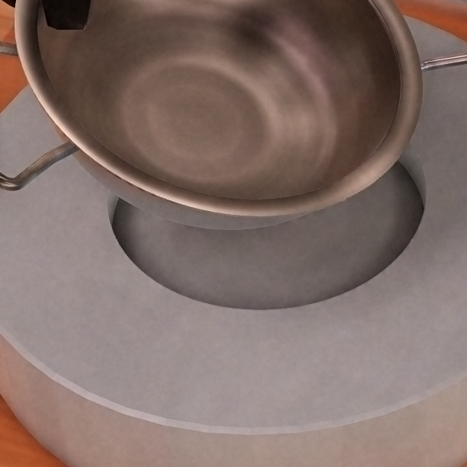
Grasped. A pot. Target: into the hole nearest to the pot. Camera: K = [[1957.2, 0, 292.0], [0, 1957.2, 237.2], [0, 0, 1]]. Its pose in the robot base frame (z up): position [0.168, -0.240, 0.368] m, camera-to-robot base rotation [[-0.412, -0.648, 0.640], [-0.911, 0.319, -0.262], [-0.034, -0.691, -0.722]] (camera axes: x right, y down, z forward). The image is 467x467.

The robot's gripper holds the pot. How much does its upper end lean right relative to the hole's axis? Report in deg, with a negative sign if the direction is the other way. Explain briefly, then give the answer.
Leading end at (194, 124)
20 mm back along its center line: (214, 71)
If it were straight, that would be at (188, 61)
The difference has a component of 24.5 px right
At about 4.33 px/mm, that's 24.5 / 4.33 = 5.7 mm
Its upper end leans asin(5.7 / 20) = 17° that way, so its leading end points left
Final answer: +17
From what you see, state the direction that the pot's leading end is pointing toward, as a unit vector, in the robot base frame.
[0.24, 0.21, -0.95]
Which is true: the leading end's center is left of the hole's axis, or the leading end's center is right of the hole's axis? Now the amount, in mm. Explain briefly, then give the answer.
Leading end at (194, 124), hole at (266, 189)
Gap along the axis ≈ 17.1 mm
Pushed straight in, it lands at (199, 175)
Its miss has a component of 65.3 px left
Scale that way ≈ 4.1 px/mm
Offset = 65.3 / 4.1 = 15.9 mm
Final answer: Left, 15.9 mm
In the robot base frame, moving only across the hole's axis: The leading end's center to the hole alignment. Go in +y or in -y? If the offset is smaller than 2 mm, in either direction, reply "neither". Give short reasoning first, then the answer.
Move right ≈ 15.9 mm, along [-0.34, -0.94, 0.00]
Move away from the camera ≈ -6.8 mm, along [0.94, -0.34, 0.00]
y: 15.9 × -0.94 + -6.8 × -0.34 = -12.6 mm
Final answer: -y
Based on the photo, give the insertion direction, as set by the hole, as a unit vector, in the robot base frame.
[0.00, 0.00, -1.00]
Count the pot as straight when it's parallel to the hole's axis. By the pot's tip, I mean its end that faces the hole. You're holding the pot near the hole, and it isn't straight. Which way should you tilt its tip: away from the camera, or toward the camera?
toward
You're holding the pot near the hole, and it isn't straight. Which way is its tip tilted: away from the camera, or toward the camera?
away
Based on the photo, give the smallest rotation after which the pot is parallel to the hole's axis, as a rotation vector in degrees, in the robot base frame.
[-13, 14, 0]
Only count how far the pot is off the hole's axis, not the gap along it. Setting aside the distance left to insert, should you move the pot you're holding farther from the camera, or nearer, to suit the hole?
Nearer
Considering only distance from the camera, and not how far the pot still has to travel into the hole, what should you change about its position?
Move it closer to the camera
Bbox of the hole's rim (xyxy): [107, 83, 425, 309]
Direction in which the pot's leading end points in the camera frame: [-0.26, 0.57, 0.78]
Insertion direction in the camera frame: [0.03, 0.69, 0.72]
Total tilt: 19 degrees
